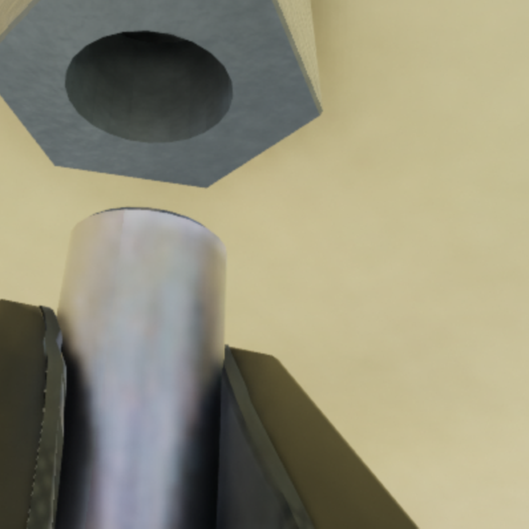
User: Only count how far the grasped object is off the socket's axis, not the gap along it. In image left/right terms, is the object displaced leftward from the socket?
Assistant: No

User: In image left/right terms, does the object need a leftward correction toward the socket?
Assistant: Yes

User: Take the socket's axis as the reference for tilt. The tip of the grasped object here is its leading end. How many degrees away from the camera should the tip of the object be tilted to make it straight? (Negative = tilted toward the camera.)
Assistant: 4°

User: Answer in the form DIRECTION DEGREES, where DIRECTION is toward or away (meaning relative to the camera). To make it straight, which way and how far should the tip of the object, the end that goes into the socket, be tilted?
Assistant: away 4

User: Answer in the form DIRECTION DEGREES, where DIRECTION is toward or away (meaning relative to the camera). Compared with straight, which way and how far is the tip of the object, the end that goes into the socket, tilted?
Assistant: toward 4
